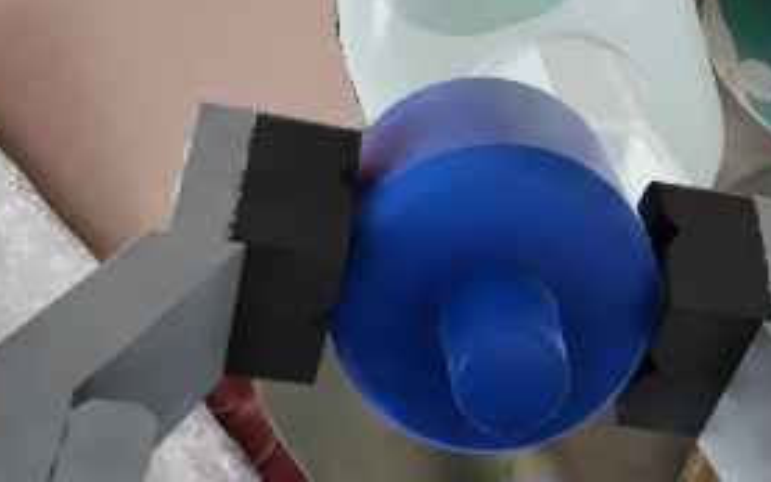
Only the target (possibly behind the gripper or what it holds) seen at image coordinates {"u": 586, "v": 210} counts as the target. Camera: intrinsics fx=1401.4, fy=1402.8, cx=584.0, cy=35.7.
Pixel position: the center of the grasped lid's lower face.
(477, 210)
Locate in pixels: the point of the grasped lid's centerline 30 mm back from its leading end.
(502, 339)
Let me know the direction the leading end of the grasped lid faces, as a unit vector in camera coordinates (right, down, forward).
[-0.14, -0.23, 0.96]
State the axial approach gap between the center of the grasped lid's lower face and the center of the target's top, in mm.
5.5 mm
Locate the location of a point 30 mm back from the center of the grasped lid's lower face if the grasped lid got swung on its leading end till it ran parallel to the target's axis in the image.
(515, 385)
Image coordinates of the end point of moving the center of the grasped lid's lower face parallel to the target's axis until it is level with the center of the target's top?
(472, 185)
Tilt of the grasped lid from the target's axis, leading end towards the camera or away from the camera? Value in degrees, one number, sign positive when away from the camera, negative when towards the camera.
8.7
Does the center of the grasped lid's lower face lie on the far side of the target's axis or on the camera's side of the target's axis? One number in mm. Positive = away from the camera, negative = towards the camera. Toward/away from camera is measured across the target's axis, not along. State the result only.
-7.1
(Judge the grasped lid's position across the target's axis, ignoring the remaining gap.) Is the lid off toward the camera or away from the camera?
toward the camera
